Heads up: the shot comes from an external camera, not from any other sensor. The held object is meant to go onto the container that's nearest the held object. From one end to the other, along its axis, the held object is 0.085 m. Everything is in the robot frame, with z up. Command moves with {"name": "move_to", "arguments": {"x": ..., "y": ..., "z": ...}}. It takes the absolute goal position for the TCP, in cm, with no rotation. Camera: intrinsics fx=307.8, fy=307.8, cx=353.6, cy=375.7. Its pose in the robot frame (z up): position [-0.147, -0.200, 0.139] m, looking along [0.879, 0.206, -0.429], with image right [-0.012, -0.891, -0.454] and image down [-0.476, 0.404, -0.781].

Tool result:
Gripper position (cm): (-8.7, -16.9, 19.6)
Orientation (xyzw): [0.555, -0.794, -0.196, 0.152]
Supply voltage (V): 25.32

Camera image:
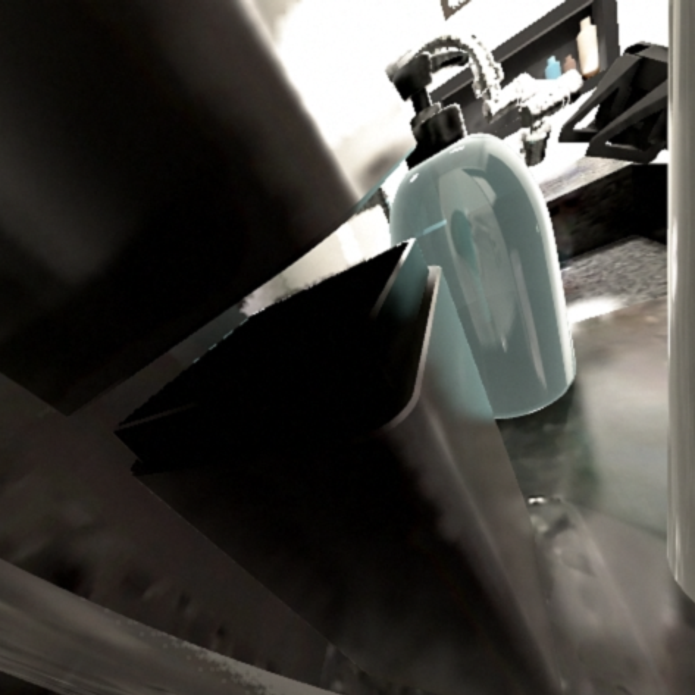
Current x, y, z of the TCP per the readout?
(-8.7, -16.9, 19.6)
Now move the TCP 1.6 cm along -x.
{"name": "move_to", "arguments": {"x": -10.3, "y": -16.9, "z": 19.6}}
